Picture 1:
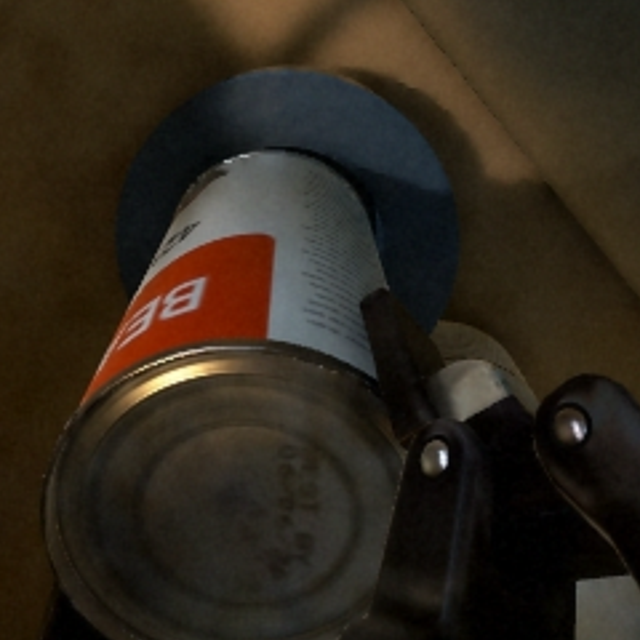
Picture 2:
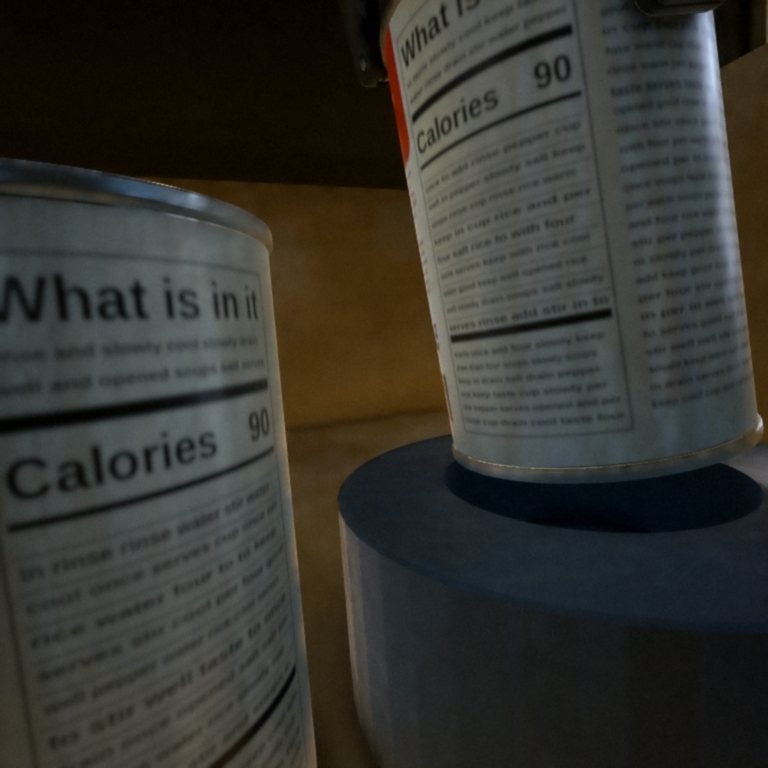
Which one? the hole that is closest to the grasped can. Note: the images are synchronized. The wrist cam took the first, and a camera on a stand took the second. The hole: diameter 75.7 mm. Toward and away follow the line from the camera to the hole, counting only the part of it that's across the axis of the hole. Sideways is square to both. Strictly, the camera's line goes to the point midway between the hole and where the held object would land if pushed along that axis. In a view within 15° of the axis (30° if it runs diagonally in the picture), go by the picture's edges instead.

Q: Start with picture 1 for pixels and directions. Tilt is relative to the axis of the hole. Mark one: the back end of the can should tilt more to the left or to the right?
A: left
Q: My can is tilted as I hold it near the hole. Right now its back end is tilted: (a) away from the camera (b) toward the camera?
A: a
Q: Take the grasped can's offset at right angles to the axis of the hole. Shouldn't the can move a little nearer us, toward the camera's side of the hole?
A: No
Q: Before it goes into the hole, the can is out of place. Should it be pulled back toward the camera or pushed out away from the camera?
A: Pushed out
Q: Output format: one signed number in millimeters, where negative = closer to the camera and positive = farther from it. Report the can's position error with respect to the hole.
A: -1.2
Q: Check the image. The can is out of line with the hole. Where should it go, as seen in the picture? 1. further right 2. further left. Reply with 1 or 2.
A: 1
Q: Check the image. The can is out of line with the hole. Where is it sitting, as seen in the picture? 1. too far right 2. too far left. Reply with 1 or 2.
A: 2
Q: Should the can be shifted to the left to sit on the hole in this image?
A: No
